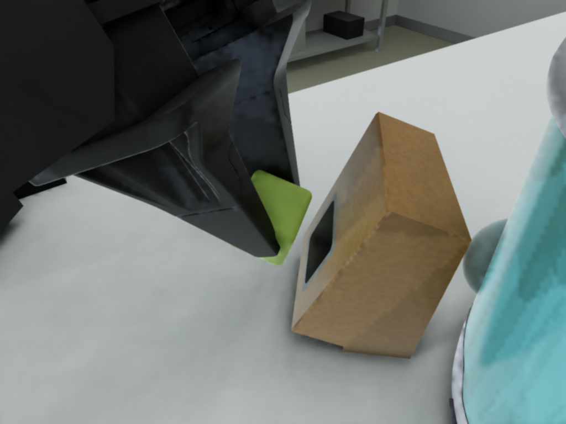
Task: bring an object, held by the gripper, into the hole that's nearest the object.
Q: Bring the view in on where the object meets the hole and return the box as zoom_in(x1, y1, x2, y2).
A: zoom_in(200, 140, 370, 310)
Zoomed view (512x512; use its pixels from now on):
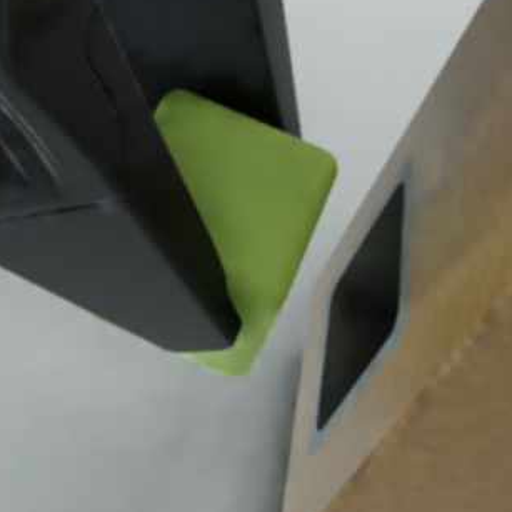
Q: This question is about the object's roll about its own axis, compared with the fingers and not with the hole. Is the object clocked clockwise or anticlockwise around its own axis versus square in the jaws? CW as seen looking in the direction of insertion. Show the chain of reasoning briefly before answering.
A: Across its leading end, its midline runs from (262, 350) to (323, 203)
Square in the fingers, that would run from (266, 342) to (318, 212)
So it's rolled about 11° clockwise
Answer: Clockwise
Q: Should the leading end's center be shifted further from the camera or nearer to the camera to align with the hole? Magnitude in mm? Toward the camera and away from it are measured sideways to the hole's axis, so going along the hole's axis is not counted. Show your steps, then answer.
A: Leading end at (294, 273), hole at (360, 305)
Gap along the axis ≈ 10.0 mm
Pushed straight in, it lands at (360, 295)
Its miss has a component of 2.8 px further from the camera
Scale that way ≈ 1.82 px/mm
Offset = 2.8 / 1.82 = 1.5 mm
Answer: Nearer, 1.5 mm
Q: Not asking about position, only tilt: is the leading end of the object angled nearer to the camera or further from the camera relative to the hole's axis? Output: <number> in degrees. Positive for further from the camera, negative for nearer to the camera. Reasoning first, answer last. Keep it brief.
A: If it were straight, the object would be seen about 79° from end-on
It's seen about 89° from end-on
Its back end leans 89 - 79 = 10° further from the camera, so its leading end points nearer to the camera
Answer: -10
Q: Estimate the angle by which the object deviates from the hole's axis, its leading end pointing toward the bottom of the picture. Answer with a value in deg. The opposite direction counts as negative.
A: 5
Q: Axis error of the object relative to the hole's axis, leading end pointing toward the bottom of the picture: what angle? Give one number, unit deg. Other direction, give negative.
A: 5
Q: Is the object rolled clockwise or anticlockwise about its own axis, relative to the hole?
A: Clockwise
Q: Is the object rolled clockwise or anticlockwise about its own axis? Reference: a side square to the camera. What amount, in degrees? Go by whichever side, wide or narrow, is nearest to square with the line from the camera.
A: Anticlockwise, 31 degrees
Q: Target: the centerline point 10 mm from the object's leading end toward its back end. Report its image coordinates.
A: (228, 245)
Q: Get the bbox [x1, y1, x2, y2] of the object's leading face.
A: [244, 153, 346, 387]
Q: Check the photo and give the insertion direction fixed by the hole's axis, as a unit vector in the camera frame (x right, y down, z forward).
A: [0.94, 0.32, 0.12]
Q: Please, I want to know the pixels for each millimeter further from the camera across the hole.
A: 1.8
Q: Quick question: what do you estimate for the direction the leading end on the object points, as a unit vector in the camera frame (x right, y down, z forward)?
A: [0.92, 0.39, -0.04]
